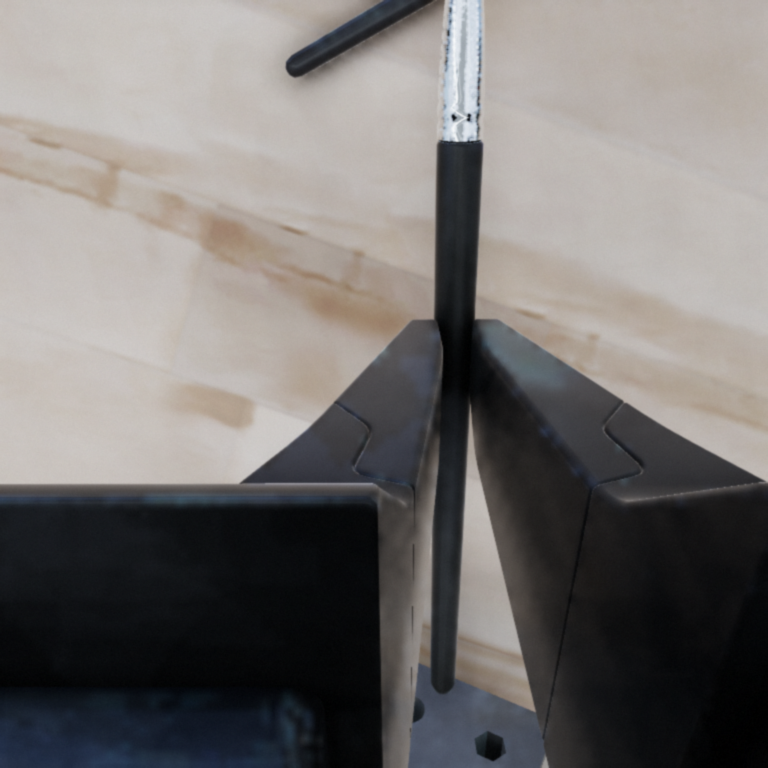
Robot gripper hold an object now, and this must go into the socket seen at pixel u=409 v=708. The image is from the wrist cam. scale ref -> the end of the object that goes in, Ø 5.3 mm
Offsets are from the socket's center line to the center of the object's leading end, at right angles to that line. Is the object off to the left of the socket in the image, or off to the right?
It's off to the right.

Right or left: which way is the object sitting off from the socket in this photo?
right

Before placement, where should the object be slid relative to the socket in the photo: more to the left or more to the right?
It should be slid more to the left.
